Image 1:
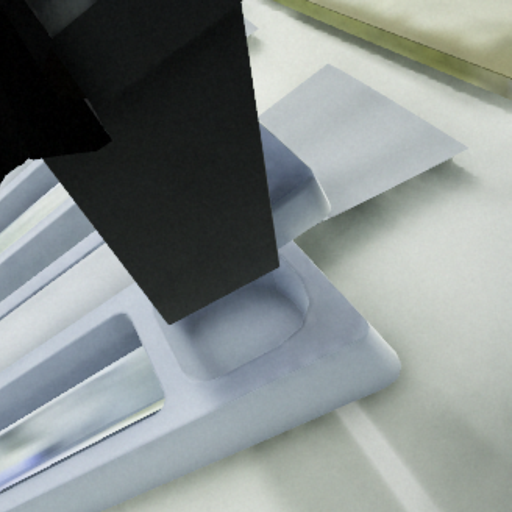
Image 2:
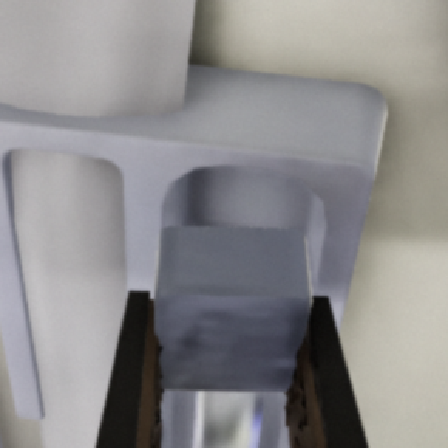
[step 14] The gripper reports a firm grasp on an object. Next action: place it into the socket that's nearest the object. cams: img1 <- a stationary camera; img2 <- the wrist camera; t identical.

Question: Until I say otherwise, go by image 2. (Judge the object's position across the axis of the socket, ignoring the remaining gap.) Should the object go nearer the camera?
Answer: No
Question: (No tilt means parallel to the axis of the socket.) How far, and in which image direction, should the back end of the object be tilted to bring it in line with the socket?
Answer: 8° to the left
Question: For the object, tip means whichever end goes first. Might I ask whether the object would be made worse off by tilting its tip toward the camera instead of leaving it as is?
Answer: Yes
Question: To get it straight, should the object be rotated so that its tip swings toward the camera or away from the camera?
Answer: Away from the camera
